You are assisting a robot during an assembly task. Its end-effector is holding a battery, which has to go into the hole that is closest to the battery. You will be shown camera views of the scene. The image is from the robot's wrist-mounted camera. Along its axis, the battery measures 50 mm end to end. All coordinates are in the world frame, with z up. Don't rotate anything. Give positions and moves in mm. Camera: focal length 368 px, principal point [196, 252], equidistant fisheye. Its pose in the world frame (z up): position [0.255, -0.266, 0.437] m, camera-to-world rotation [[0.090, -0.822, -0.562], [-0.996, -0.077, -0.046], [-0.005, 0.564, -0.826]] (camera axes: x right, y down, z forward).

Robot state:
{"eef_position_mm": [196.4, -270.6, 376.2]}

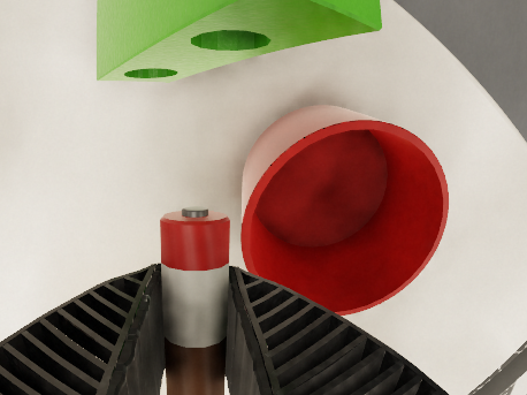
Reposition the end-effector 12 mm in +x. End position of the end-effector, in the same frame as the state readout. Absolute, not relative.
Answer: [208.4, -270.6, 376.2]
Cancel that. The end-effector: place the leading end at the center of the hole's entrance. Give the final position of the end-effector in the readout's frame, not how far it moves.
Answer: [229.4, -274.9, 362.2]
